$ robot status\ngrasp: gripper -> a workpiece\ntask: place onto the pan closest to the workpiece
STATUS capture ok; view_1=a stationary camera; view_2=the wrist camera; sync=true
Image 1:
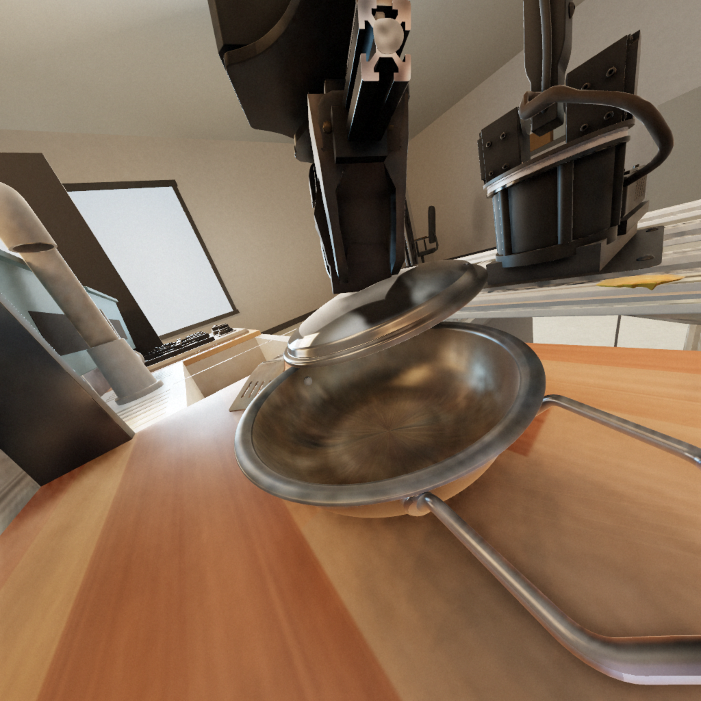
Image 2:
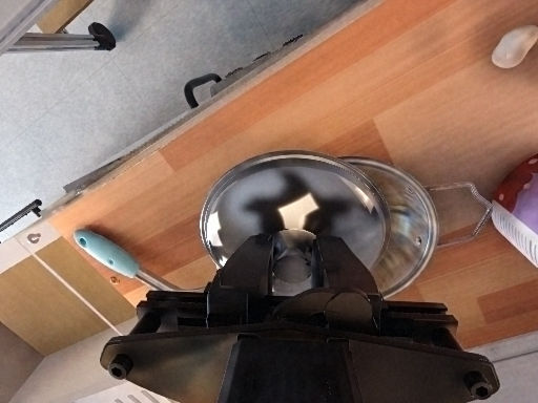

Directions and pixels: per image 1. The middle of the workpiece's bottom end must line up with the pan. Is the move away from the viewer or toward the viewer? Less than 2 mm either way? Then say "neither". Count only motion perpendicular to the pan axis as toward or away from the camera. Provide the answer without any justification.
Toward
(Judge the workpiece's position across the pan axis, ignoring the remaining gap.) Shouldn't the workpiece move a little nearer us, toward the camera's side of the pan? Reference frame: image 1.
Yes
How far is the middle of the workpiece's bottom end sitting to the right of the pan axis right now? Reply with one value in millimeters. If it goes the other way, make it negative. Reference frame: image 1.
8.6
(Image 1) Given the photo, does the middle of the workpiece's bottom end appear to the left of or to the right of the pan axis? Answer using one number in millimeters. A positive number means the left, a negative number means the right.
-8.6
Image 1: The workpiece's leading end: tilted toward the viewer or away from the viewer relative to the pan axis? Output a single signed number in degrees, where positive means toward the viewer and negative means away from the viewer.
-1.8
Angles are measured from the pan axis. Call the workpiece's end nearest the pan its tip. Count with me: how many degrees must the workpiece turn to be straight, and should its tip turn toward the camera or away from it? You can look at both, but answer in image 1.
1.8 degrees, toward the camera.
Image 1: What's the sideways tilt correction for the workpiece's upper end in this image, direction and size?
Right, 7.0°
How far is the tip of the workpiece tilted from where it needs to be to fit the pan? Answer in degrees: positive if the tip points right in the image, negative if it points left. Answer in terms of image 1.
+7.0°
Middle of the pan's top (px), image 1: [369, 369]
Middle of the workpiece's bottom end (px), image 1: [374, 312]
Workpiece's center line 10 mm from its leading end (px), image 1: [366, 292]
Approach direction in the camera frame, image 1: [0.30, 0.90, 0.33]
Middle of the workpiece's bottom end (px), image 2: [293, 234]
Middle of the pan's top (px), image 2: [343, 242]
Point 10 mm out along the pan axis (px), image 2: [346, 254]
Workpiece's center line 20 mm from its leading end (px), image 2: [292, 264]
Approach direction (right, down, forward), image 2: [0.09, -0.45, 0.89]
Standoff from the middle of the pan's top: 13.7 mm
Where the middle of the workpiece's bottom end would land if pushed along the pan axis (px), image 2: [293, 220]
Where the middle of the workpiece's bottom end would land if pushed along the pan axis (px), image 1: [382, 339]
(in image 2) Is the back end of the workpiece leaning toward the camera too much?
No
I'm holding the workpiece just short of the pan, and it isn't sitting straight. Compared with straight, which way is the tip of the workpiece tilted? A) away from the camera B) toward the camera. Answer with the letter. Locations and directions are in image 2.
B
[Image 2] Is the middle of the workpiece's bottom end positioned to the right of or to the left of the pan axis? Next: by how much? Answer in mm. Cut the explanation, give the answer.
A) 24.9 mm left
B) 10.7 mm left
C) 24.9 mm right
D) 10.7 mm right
A
